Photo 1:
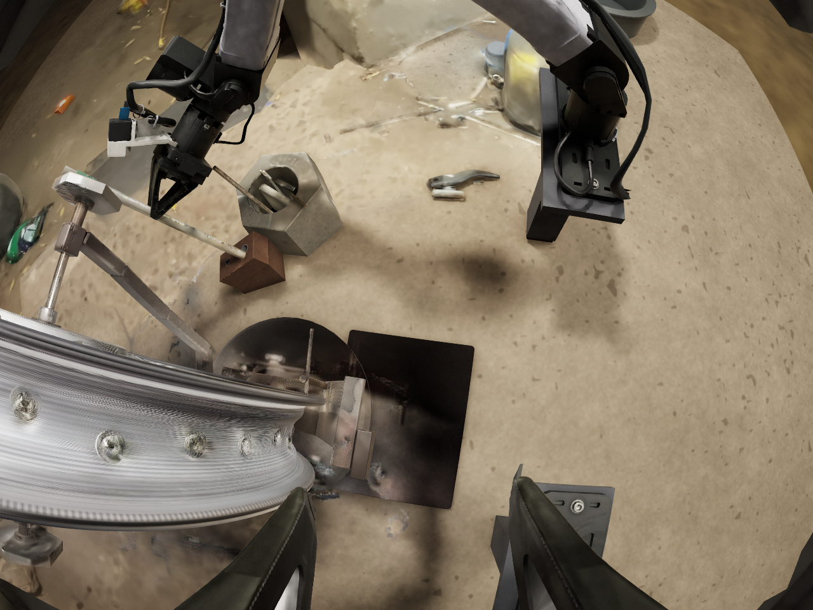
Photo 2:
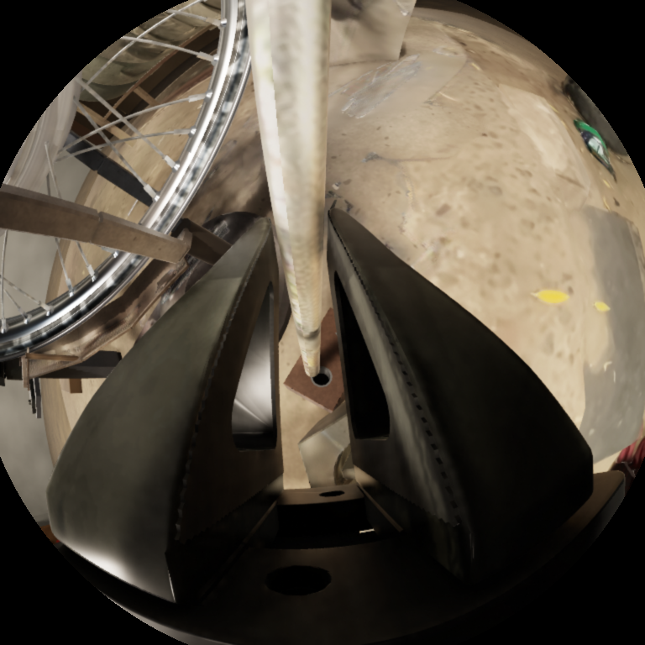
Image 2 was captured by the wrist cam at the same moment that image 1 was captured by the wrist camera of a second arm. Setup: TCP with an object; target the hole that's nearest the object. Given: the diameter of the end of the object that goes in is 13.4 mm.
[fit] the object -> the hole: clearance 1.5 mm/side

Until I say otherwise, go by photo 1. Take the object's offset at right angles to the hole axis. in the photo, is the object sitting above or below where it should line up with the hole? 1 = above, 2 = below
2

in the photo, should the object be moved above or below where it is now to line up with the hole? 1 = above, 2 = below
1

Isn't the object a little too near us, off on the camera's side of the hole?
Yes

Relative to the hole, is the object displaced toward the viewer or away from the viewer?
Toward the viewer
